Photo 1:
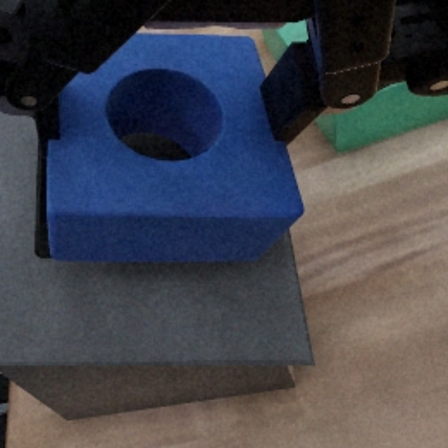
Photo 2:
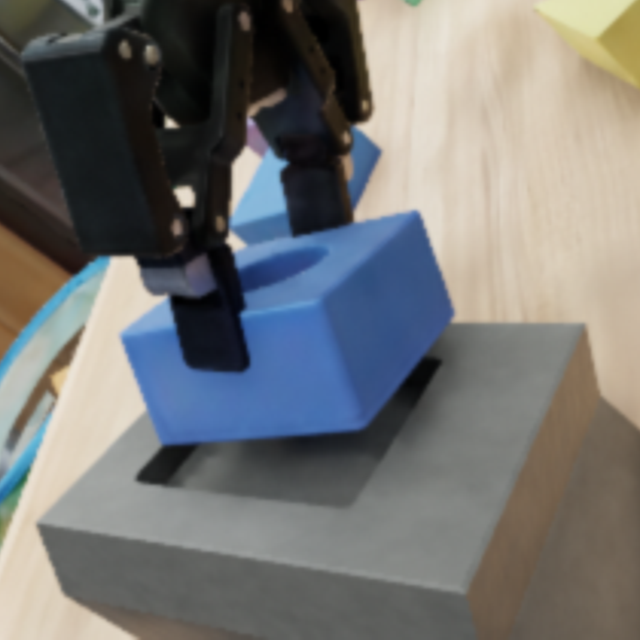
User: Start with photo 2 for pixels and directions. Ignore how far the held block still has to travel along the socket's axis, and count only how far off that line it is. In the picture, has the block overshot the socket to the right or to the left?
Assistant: It has overshot to the right.
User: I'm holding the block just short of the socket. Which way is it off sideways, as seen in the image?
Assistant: Right.
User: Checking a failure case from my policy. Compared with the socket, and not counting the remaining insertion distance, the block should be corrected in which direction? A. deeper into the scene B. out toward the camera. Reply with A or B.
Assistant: B
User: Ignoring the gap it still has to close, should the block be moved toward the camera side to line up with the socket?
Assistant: Yes
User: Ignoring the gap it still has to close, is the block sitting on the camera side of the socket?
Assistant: No
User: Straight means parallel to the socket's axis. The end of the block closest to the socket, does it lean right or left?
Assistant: It leans right.
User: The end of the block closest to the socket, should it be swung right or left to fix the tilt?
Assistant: It should be swung left.
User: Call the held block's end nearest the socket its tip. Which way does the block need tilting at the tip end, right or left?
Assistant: Left
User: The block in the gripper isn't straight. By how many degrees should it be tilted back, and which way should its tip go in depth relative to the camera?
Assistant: 9°, tip away from the camera
